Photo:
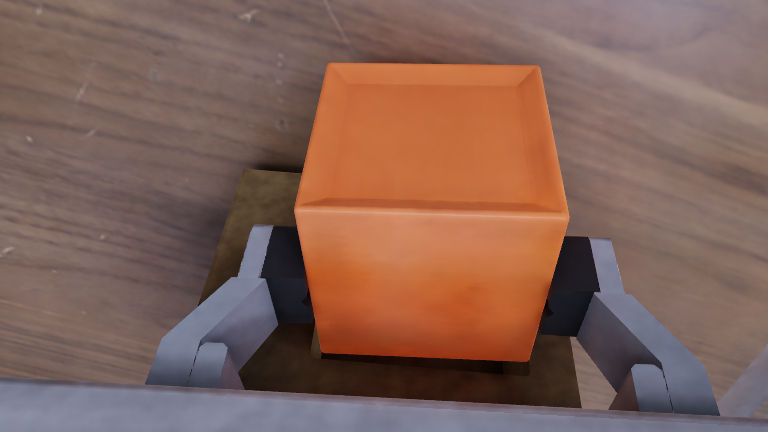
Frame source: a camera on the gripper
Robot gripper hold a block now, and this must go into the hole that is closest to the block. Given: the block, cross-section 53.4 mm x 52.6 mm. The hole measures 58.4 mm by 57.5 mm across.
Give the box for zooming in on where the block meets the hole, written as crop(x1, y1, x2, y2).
crop(220, 22, 630, 432)
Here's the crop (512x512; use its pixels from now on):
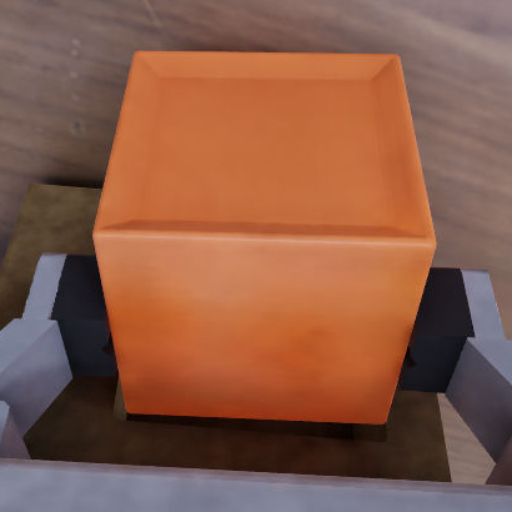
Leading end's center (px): (256, 319)
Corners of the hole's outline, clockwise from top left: (144, 225), (365, 244), (388, 443), (111, 419)
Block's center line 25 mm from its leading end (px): (259, 244)
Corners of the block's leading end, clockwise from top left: (153, 233), (365, 239), (386, 426), (125, 415)
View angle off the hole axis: 37.8°
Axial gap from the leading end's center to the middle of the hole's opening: 5.3 mm
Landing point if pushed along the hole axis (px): (254, 333)
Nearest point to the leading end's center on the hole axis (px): (254, 308)
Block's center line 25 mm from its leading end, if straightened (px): (269, 244)
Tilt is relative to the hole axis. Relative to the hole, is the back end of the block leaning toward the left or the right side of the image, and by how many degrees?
Toward the left side, 4.5 degrees
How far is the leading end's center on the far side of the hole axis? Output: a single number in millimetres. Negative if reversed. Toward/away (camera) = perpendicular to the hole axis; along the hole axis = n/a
-3.0
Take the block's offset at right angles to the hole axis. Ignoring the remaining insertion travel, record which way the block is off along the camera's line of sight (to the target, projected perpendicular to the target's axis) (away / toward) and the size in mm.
Toward, 3.0 mm
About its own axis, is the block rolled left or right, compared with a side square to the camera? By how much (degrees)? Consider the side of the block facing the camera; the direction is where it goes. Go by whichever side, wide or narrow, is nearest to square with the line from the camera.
0.7° right
